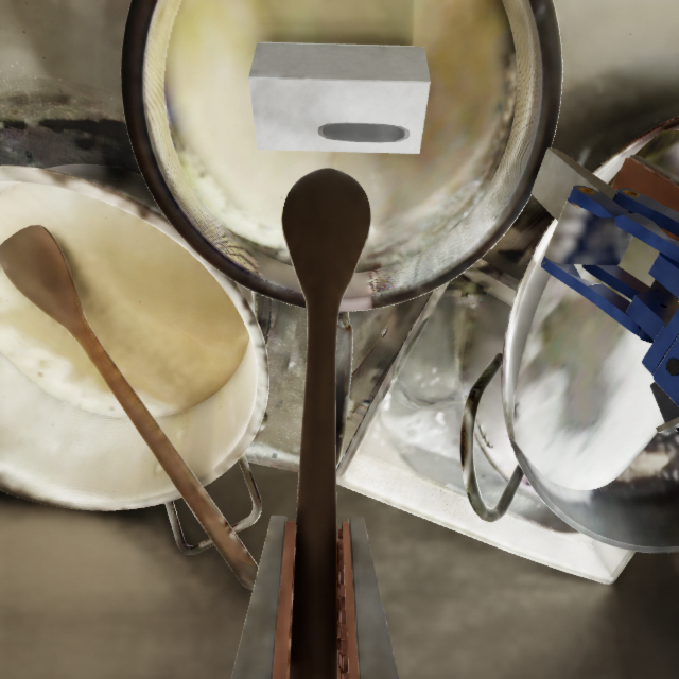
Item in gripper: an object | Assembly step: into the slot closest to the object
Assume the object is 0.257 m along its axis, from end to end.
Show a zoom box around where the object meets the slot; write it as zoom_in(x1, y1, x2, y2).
zoom_in(120, 30, 510, 420)
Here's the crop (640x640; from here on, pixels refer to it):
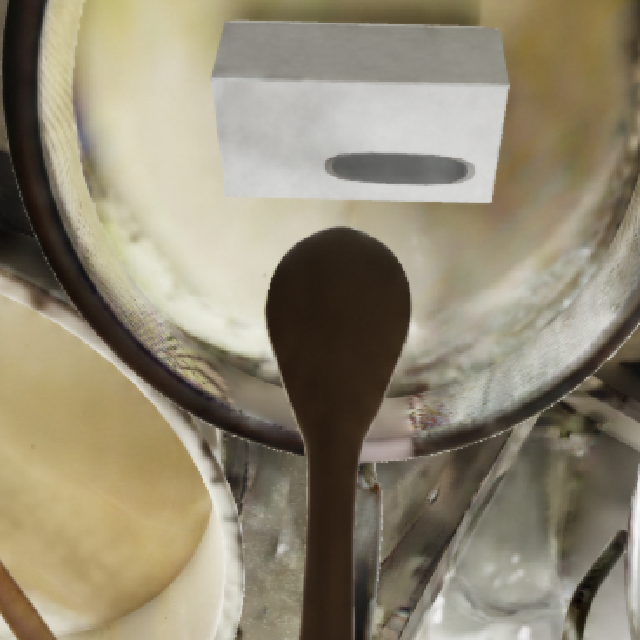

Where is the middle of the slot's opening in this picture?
[399, 169]

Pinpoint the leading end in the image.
[341, 231]

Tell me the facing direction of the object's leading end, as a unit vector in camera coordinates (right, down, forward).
[0.01, -0.84, 0.54]

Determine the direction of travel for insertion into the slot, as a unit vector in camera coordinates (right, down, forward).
[0.02, -0.79, 0.61]

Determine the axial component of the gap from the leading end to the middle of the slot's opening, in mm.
27.4

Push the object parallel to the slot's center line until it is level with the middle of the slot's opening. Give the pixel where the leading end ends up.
[344, 176]

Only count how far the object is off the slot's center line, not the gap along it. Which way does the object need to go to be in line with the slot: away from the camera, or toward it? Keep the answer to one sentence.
It needs to go toward the camera.

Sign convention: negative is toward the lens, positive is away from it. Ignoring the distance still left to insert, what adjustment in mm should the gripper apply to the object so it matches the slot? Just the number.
-2.6

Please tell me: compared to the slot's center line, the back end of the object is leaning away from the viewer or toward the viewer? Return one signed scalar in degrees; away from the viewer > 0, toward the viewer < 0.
5.2

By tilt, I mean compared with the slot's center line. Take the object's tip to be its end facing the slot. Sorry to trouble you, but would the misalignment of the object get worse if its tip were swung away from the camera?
No

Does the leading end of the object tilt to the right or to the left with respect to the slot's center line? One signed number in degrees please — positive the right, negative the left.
-0.7

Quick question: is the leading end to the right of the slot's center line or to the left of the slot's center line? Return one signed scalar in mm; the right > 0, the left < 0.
-16.3

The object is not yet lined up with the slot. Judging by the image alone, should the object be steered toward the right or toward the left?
Toward the right
